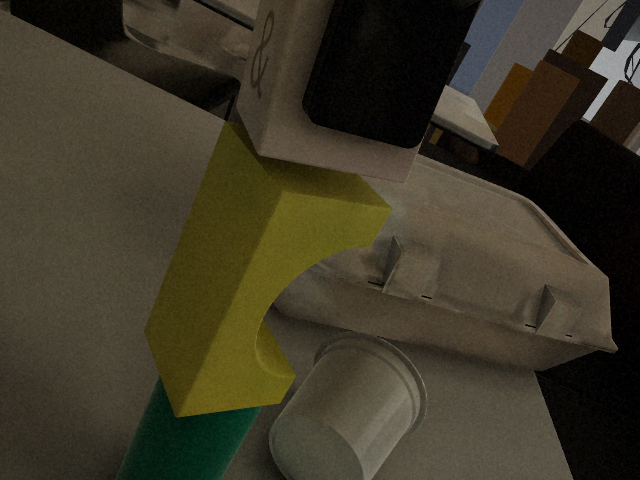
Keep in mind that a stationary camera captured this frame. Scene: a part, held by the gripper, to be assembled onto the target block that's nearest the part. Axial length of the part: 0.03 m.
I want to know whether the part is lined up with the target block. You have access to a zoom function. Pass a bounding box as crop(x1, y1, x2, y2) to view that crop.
crop(150, 30, 420, 300)
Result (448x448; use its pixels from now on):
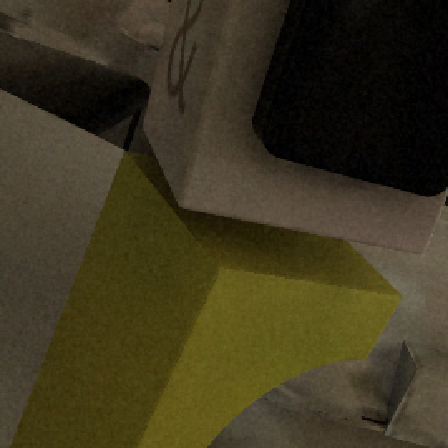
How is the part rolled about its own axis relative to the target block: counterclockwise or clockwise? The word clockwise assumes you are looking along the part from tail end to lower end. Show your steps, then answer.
Across its lower end, its midline runs from [156, 164] to [381, 212]
Matched to the target block, that would run from [167, 177] to [365, 199]
So it's rolled about 17° clockwise
Answer: clockwise
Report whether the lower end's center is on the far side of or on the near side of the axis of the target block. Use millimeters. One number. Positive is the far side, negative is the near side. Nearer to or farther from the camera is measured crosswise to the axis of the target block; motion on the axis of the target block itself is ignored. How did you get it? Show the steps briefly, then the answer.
Lower end at [274, 189], target block at [263, 222]
Gap along the axis ≈ 4.4 mm
Pushed straight on, it lands at [259, 220]
Its miss has a component of 0.5 px to the far side
Scale that way ≈ 2.5 px/mm
Offset = 0.5 / 2.5 = 0.2 mm
Answer: +0.2
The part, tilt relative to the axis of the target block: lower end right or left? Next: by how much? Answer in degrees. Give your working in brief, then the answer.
Lower end at [274, 189]
10 mm back along its center line: [297, 111]
If it were straight, that would be at [309, 116]
The difference has a component of 12.6 px left
At about 8.37 px/mm, that's 12.6 / 8.37 = 1.5 mm
Its tail end leans asin(1.5 / 10) = 9° that way, so its lower end points right
Answer: 9° right
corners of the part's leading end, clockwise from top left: [140, 129], [344, 175], [426, 257], [176, 209]
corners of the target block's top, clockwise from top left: [121, 147], [295, 189], [406, 298], [218, 268]
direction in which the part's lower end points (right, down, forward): [-0.28, 0.87, 0.41]
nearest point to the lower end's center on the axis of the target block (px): [278, 191]
